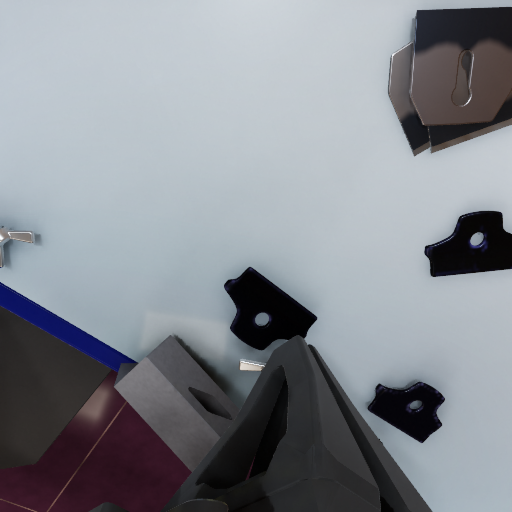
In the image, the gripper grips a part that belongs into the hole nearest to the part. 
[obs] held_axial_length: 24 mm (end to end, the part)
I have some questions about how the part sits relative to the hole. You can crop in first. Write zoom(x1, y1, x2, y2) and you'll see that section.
zoom(140, 330, 280, 470)
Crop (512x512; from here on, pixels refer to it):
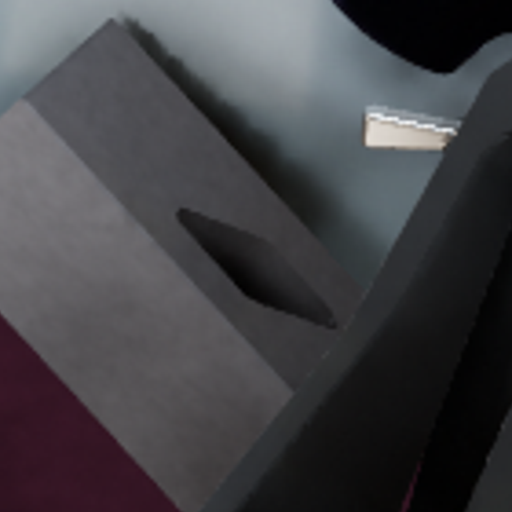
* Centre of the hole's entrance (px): (258, 269)
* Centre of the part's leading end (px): (423, 190)
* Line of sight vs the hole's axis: 45.8°
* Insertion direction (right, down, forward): [-0.65, 0.60, 0.47]
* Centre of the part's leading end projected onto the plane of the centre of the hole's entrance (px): (275, 297)
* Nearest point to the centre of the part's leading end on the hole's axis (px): (404, 160)
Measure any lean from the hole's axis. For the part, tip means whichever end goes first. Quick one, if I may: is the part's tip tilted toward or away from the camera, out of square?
Toward
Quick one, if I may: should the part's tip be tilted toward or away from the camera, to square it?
Away
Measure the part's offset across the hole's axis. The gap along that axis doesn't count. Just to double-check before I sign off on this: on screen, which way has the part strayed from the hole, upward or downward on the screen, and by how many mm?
Downward, 4 mm
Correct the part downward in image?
No
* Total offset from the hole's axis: 4 mm
